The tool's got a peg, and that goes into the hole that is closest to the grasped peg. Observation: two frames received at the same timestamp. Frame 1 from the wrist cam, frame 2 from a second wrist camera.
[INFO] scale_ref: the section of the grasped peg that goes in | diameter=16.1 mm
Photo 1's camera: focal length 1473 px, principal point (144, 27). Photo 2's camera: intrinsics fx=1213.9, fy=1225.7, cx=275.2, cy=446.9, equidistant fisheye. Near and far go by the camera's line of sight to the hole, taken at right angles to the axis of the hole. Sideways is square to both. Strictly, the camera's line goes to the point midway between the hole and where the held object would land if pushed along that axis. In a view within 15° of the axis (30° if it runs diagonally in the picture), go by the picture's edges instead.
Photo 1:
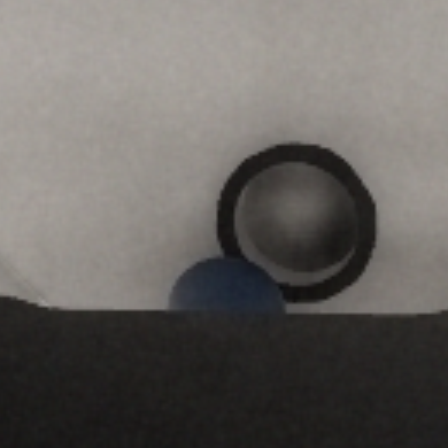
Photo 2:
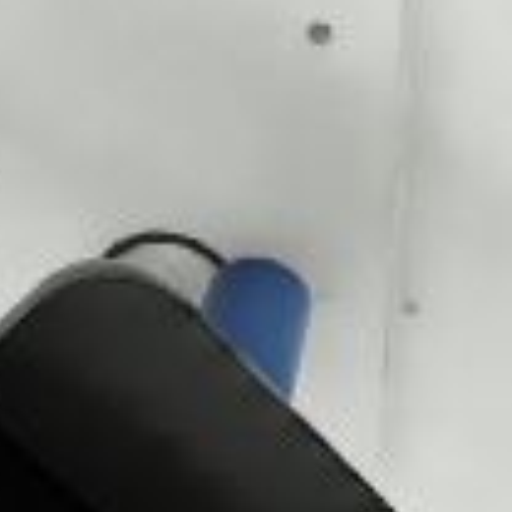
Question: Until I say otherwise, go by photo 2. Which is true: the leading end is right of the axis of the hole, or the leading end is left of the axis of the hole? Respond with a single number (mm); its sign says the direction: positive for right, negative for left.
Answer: 14.0
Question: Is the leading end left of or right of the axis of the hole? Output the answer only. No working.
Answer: right
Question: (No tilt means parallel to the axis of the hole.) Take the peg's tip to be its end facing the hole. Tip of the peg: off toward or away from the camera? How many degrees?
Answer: Away, 9°
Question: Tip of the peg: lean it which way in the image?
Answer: Left
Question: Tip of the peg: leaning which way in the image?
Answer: Right
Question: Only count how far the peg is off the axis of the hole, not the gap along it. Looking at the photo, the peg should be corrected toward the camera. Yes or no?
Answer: No
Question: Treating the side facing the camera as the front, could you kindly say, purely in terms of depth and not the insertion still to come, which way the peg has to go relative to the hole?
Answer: Toward the back
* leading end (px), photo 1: (226, 311)
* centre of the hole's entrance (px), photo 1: (295, 224)
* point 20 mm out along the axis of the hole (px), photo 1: (275, 261)
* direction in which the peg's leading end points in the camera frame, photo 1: [0.06, -0.18, 0.98]
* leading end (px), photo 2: (259, 300)
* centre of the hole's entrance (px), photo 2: (167, 284)
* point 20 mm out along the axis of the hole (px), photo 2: (145, 385)
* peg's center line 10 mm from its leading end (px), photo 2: (247, 341)
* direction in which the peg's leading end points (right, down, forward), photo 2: [0.15, -0.67, 0.73]
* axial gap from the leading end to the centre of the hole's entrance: 3.5 mm
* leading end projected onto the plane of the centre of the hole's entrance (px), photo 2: (261, 283)
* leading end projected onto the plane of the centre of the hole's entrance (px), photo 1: (230, 304)
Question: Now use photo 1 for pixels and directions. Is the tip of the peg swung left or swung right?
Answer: It's swung left.
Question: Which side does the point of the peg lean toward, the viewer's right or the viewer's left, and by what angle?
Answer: The viewer's left, 10°
